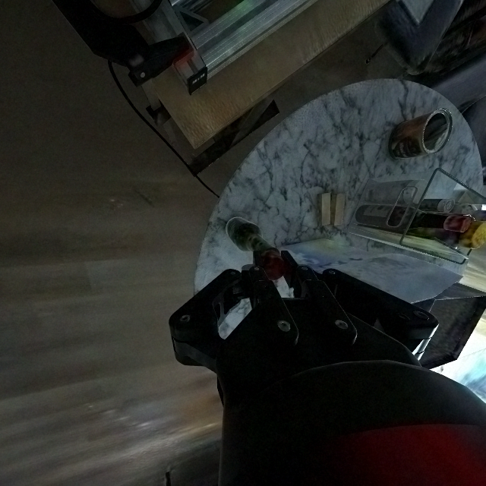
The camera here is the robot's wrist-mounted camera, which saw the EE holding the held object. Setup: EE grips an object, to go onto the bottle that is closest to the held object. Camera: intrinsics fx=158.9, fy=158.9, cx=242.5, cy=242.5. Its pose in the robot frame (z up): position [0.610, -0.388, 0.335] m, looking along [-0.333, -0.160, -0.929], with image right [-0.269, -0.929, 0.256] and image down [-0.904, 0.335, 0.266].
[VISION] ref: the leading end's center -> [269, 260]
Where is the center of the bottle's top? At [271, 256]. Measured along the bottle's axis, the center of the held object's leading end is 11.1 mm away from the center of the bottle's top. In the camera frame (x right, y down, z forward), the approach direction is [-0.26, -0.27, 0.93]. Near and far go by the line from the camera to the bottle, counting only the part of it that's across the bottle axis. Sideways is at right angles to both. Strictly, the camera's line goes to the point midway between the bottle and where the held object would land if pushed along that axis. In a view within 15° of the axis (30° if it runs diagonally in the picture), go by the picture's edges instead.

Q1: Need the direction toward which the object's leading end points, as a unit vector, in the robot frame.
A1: [0.00, -0.25, -0.97]
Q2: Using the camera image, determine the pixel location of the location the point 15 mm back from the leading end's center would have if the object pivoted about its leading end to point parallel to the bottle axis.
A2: [276, 266]
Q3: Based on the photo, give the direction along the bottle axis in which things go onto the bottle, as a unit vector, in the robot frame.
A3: [0.00, 0.00, -1.00]
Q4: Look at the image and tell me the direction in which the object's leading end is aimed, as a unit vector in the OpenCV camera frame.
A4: [-0.02, -0.34, 0.94]
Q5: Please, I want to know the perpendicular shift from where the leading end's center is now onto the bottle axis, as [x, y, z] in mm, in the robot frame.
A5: [-1.6, -6.8, 0.0]
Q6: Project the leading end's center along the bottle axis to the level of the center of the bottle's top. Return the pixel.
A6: [265, 257]
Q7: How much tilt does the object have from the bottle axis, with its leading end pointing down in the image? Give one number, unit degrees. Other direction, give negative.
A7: -12
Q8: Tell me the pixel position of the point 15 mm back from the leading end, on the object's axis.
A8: [272, 267]
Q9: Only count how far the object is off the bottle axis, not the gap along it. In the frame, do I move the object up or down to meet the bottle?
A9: up
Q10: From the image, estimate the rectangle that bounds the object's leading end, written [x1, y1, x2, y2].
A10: [258, 250, 281, 271]
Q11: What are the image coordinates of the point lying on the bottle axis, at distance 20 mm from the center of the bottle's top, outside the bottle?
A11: [279, 263]
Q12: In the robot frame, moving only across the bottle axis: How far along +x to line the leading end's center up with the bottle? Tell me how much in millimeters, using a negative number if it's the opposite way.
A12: -1.6
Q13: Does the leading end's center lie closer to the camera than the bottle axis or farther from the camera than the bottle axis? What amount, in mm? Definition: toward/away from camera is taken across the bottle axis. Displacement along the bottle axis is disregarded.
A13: closer, 5.0 mm
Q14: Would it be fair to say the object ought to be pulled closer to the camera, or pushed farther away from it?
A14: pushed
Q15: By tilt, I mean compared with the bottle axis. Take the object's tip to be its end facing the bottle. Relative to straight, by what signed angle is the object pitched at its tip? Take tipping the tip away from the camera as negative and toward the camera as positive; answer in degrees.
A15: -8°
